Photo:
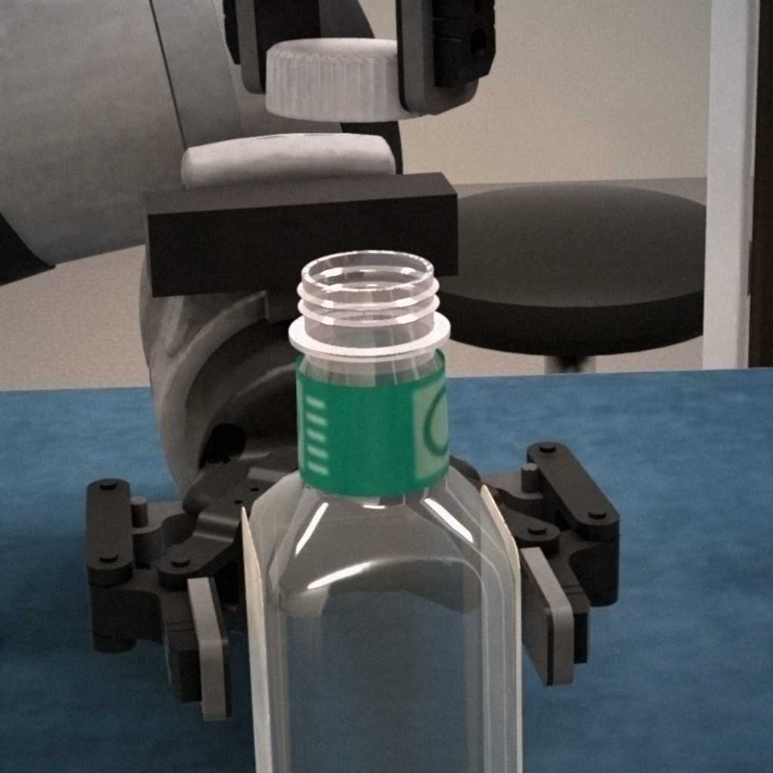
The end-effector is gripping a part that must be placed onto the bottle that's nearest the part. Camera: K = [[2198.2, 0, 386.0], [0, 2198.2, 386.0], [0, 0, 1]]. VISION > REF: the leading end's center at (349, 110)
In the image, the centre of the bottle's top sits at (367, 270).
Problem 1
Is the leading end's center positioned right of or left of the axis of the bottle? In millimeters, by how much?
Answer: left, 2.9 mm
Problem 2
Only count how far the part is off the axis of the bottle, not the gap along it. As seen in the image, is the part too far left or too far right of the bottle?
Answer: Too far left
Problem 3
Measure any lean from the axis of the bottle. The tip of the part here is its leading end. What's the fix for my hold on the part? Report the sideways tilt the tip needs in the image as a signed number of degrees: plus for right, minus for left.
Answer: 3°
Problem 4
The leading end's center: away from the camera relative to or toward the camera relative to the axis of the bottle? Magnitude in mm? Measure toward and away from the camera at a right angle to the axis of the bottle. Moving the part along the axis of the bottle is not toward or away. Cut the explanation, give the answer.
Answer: toward, 4.5 mm
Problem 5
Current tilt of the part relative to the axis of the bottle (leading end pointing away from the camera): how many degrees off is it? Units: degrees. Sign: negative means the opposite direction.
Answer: -6
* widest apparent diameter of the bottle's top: 132 px
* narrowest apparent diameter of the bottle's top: 41 px
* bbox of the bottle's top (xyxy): [301, 250, 433, 291]
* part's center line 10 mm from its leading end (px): (349, 64)
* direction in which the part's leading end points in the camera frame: [-0.02, 0.96, 0.26]
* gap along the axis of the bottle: 38.8 mm
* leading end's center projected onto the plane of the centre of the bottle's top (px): (354, 276)
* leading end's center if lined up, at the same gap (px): (362, 104)
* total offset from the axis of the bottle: 5.4 mm
